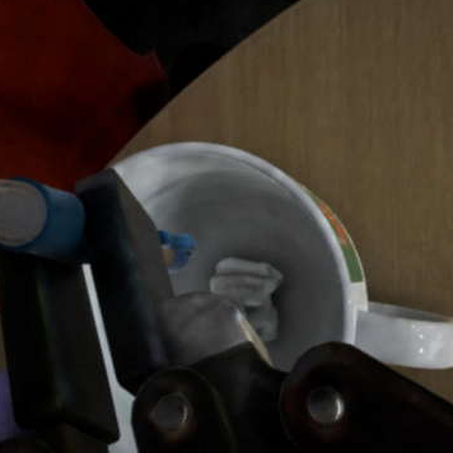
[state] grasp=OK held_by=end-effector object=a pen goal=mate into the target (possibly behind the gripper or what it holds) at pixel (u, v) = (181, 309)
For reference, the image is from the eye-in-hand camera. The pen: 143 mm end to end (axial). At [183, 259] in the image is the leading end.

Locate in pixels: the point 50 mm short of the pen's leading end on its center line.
[145, 250]
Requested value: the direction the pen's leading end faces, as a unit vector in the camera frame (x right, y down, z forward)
[0.13, 0.12, 0.98]
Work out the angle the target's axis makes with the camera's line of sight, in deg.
22 degrees
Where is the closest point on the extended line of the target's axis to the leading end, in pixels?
[154, 312]
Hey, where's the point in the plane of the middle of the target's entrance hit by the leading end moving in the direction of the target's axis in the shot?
[207, 260]
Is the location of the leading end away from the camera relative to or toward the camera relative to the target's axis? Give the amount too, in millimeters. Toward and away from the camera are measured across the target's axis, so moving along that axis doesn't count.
Toward, 11 mm
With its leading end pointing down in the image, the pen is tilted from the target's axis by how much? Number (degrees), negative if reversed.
1
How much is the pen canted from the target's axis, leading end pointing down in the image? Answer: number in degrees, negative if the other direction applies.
1
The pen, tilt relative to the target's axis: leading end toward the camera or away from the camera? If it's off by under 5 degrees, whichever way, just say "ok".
Away
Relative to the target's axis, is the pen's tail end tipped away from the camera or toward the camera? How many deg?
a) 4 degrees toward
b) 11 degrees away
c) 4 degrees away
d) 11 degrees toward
d
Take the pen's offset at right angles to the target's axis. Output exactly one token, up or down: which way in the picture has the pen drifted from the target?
up
